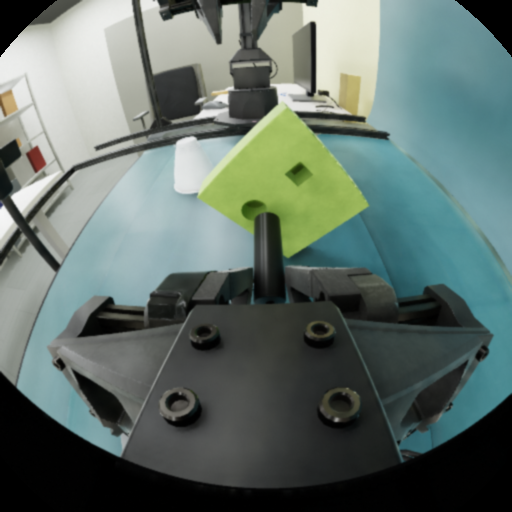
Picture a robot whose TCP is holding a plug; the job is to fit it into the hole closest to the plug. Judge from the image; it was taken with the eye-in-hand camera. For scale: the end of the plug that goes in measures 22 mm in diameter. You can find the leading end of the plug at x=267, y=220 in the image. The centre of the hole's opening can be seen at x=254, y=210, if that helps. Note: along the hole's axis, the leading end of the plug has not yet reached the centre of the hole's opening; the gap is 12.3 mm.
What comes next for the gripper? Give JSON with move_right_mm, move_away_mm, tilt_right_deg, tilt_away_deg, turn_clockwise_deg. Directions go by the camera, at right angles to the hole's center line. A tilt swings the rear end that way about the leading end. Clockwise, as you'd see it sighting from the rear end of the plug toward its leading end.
{"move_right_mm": -10.4, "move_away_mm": -1.5, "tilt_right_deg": 0, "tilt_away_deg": -8, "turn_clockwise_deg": 0}

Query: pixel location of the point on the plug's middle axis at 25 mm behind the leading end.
x=268, y=244

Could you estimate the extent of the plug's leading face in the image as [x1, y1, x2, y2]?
[254, 211, 280, 229]

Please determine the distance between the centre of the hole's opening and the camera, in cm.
19.7 cm

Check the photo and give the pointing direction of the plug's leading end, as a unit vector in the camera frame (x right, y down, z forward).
[0.00, -0.84, 0.55]

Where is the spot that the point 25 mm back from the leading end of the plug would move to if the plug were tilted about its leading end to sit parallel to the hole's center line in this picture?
x=268, y=241

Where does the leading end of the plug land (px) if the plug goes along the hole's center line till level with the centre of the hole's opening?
x=266, y=211
